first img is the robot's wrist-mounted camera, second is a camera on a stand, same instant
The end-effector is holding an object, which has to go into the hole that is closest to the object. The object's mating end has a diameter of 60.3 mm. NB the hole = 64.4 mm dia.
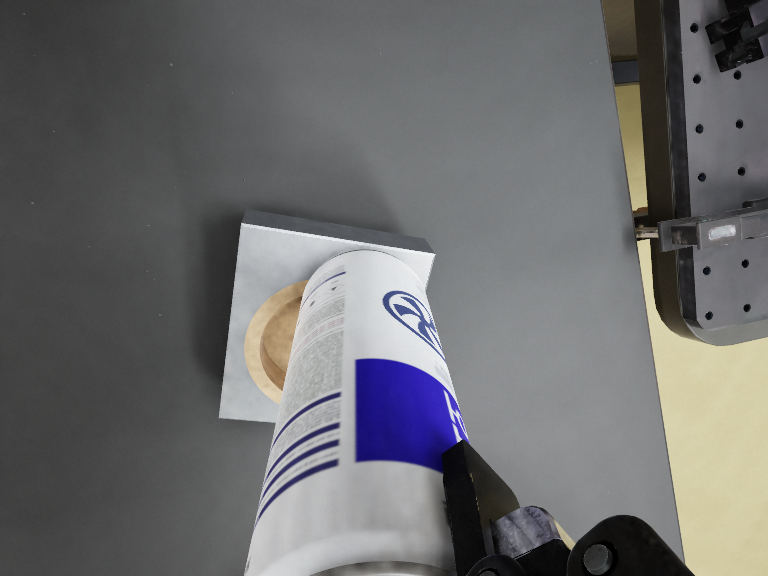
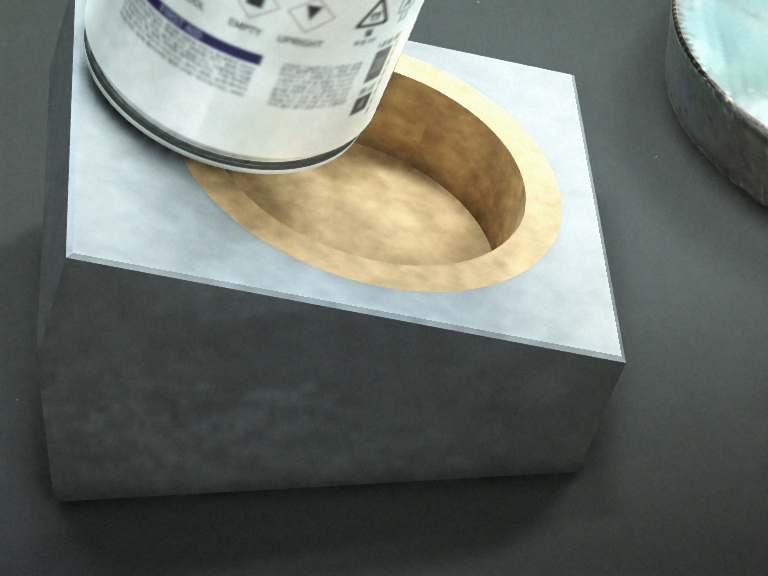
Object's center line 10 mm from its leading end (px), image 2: [240, 34]

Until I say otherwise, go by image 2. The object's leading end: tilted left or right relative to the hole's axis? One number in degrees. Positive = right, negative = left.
-3

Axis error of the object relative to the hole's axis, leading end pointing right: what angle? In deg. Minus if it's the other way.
-3
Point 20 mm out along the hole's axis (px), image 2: [398, 77]
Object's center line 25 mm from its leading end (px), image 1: [365, 328]
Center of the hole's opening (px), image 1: [324, 350]

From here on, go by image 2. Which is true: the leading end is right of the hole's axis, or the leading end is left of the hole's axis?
Left

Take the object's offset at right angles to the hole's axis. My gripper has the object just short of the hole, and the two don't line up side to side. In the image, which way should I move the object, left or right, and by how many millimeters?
Right, 32.2 mm
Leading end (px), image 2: [225, 71]
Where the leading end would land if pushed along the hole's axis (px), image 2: [221, 84]
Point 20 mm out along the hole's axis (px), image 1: [325, 371]
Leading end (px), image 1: [364, 304]
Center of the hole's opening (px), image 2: [369, 157]
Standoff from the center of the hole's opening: 0.31 cm
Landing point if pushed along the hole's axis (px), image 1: [363, 301]

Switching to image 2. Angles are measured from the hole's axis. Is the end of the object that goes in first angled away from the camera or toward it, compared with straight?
away

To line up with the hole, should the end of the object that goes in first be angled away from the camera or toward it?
toward

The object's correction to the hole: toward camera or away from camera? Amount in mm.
Toward camera, 7.7 mm.

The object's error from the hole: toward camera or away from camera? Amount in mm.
Away from camera, 7.7 mm.
